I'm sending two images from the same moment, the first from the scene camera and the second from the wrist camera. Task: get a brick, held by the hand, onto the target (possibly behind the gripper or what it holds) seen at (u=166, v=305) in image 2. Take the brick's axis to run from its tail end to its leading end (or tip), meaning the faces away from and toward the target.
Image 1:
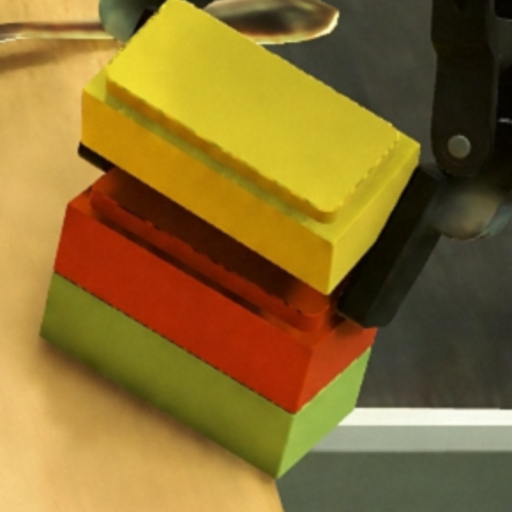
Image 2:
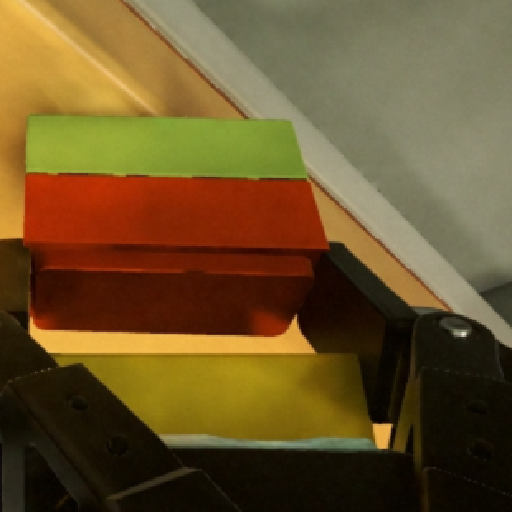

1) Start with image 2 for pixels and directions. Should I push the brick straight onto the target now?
Not yet. Swing the brick's tail end 18° closer to the camera, pivoting on its leading end. Then slide it straight on.
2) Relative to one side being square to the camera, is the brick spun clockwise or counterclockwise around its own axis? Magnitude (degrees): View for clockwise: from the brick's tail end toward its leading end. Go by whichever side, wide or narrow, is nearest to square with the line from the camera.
clockwise, 12°
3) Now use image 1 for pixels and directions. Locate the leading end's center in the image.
(247, 170)
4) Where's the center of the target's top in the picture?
(233, 224)
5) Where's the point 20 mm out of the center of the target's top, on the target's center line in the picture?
(251, 151)
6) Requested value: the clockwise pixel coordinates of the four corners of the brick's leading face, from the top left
(170, 48), (414, 197), (327, 297), (79, 143)
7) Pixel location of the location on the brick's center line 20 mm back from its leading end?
(251, 113)
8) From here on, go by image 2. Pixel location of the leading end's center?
(173, 366)
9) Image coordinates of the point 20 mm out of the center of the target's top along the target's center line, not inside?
(176, 391)
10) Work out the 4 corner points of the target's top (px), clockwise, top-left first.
(34, 266), (321, 274), (284, 338), (32, 331)
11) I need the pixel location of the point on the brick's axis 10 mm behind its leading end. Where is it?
(177, 417)
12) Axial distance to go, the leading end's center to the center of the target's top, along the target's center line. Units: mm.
14.7 mm
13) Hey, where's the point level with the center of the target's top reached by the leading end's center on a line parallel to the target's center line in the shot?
(166, 304)
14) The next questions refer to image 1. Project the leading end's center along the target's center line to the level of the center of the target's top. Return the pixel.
(233, 223)
